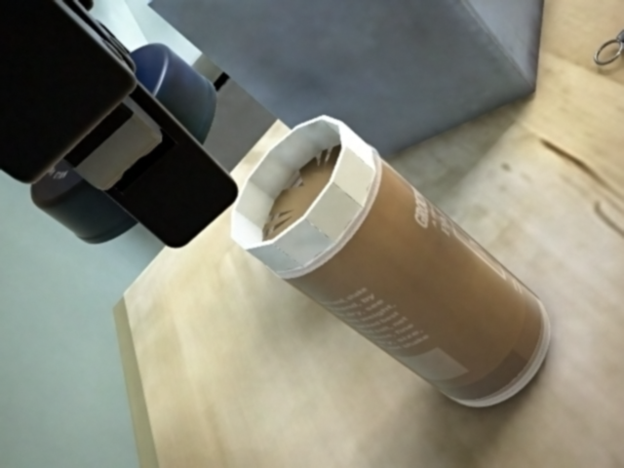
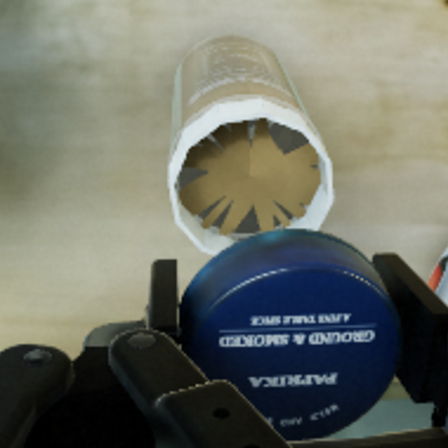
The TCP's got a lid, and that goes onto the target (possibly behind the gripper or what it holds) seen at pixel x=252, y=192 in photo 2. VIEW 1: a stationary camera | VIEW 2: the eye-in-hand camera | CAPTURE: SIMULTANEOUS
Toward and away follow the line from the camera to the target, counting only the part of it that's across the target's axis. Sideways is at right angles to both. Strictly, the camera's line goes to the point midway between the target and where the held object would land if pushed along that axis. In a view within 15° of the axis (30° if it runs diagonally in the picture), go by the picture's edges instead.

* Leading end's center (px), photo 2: (283, 325)
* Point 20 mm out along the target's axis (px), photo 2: (260, 226)
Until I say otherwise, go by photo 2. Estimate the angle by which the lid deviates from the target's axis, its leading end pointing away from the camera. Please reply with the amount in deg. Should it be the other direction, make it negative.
1
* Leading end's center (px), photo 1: (145, 159)
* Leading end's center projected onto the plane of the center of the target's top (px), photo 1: (247, 235)
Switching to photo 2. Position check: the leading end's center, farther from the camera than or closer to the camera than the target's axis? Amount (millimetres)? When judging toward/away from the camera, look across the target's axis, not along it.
18.8 mm farther
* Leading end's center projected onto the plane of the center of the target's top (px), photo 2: (266, 250)
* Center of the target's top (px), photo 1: (285, 180)
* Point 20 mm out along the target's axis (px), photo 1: (233, 138)
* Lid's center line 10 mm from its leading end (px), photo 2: (290, 350)
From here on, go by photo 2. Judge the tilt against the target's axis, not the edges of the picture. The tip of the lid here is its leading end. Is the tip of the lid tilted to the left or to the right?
The tip is tilted to the left.
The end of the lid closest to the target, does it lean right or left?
It leans left.
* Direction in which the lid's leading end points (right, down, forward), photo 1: [0.64, 0.54, 0.54]
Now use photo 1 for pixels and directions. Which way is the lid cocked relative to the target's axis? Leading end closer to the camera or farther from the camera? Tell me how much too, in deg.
3 degrees farther
